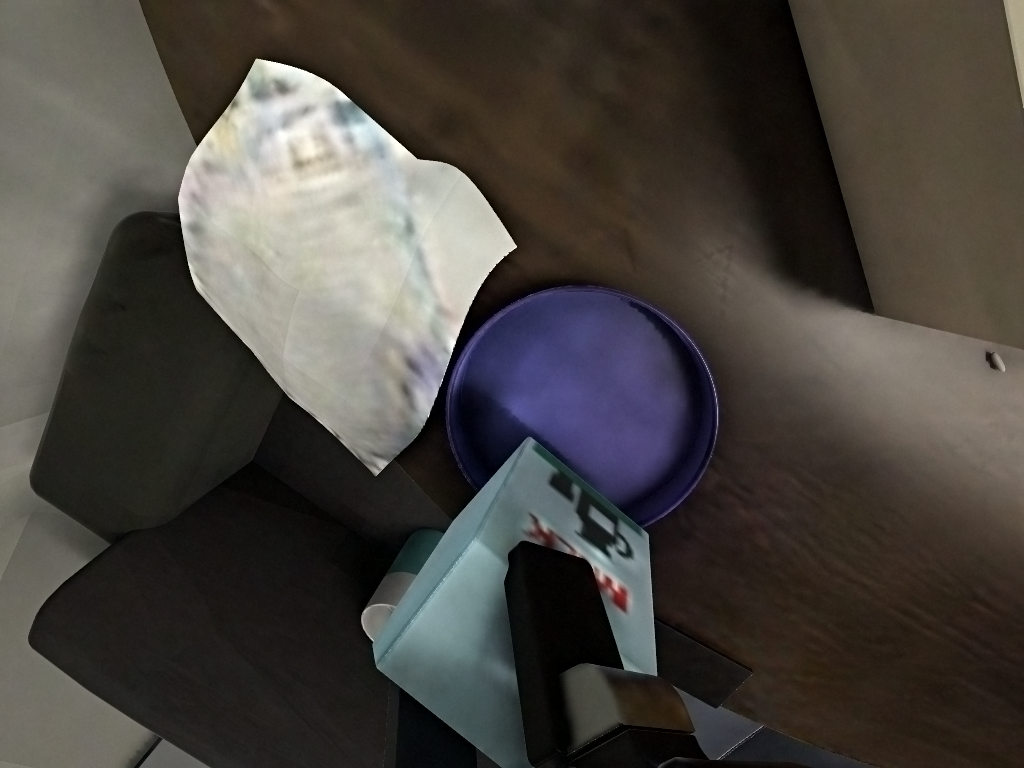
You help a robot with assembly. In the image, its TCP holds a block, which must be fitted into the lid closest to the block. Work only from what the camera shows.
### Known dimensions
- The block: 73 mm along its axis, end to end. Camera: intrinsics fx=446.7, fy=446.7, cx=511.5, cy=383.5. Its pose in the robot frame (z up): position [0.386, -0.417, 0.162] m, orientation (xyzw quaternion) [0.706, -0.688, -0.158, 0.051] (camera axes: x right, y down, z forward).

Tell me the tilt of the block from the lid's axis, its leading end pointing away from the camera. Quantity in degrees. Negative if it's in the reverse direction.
-2
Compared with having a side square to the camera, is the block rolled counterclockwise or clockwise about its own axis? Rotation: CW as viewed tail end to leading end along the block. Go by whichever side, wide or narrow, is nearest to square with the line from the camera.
Clockwise
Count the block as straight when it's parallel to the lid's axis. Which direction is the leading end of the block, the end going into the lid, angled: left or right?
right
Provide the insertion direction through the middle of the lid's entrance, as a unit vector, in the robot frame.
[0.00, 0.00, -1.00]
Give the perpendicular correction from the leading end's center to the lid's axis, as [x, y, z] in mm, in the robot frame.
[33.5, -8.8, 0.0]
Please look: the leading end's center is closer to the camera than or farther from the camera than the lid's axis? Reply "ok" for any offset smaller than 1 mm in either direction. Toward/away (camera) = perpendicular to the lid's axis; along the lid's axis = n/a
Farther
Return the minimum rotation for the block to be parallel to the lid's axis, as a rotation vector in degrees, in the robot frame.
[7, 2, 0]
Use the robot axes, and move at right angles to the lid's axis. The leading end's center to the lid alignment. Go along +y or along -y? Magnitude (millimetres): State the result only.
-y, 8.8 mm
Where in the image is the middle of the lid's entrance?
(575, 424)
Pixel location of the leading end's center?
(544, 527)
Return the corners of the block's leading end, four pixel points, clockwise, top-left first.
(529, 434), (651, 534), (558, 609), (451, 521)
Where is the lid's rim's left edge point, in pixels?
(448, 410)
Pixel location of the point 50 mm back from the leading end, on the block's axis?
(503, 651)
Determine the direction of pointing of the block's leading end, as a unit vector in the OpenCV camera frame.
[0.27, -0.31, 0.91]
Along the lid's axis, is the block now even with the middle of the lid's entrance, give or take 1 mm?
No
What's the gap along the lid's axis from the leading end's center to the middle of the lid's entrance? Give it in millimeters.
13.1 mm
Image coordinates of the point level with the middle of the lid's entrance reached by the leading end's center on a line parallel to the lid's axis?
(547, 506)
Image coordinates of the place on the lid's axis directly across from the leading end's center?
(575, 439)
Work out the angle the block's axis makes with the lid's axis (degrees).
7°
